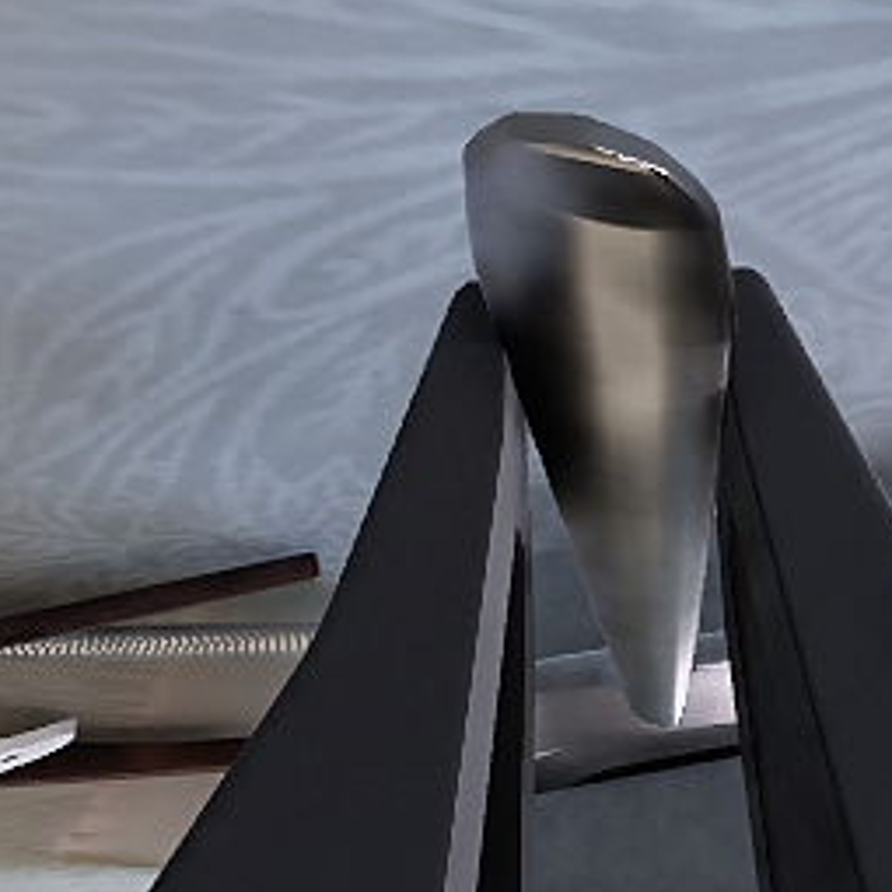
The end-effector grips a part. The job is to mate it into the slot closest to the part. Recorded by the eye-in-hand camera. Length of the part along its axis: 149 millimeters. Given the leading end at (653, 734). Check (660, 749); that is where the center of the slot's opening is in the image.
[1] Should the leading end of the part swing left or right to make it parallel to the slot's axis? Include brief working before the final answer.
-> Leading end at (653, 734)
50 mm back along its center line: (645, 662)
If it were straight, that would be at (545, 634)
The difference has a component of 97.5 px right
At about 9.42 px/mm, that's 97.5 / 9.42 = 10.4 mm
Its back end leans asin(10.4 / 50) = 12° that way, so its leading end points left
So: right
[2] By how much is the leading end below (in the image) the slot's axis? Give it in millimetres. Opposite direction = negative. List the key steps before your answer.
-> Leading end at (653, 734), slot at (660, 749)
Gap along the axis ≈ 7.2 mm
Pushed straight in, it lands at (665, 745)
Its miss has a component of 4.2 px up in the image
Scale that way ≈ 7.58 px/mm
Offset = 4.2 / 7.58 = 0.6 mm
So: -0.6
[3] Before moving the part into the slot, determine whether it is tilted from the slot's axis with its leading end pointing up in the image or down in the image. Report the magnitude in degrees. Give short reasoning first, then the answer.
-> Leading end at (653, 734)
50 mm back along its center line: (645, 662)
If it were straight, that would be at (545, 634)
The difference has a component of 30.9 px down in the image
At about 9.59 px/mm, that's 30.9 / 9.59 = 3.2 mm
Its back end leans asin(3.2 / 50) = 4° that way, so its leading end points up in the image
So: up, 4°
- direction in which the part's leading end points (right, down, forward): [0.02, 0.38, 0.93]
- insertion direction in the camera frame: [0.22, 0.43, 0.88]
